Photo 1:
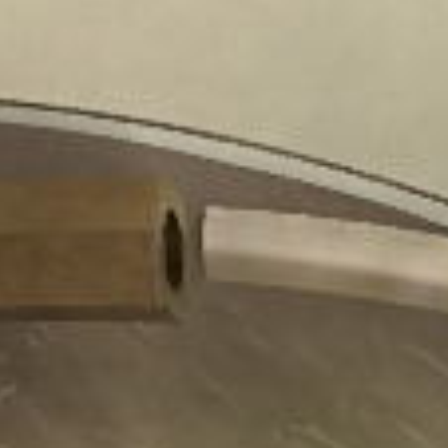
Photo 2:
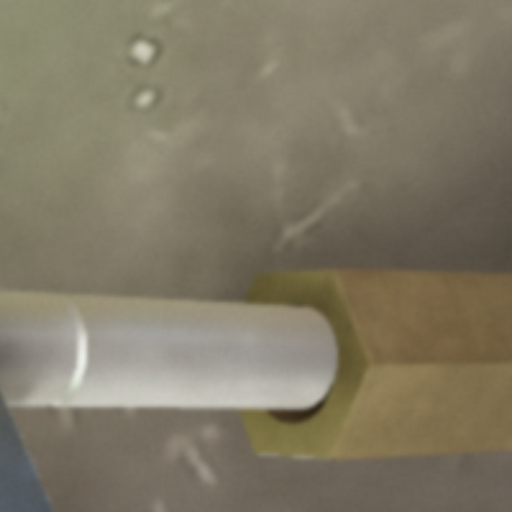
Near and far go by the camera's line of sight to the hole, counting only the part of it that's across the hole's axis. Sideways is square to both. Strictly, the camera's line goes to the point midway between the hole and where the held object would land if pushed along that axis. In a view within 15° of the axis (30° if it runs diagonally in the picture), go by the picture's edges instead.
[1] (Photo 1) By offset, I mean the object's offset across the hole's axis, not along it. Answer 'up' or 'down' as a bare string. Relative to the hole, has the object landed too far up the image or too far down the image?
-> up
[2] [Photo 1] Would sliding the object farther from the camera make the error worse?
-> No
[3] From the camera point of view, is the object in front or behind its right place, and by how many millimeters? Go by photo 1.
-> In front, 6.2 mm
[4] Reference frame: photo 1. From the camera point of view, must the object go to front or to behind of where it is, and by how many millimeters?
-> To behind, 6.2 mm
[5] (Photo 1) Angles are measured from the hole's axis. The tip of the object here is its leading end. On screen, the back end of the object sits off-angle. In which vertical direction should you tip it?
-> Up
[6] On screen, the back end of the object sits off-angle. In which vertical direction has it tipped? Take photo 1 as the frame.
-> Down
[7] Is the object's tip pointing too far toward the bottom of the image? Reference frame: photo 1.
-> No
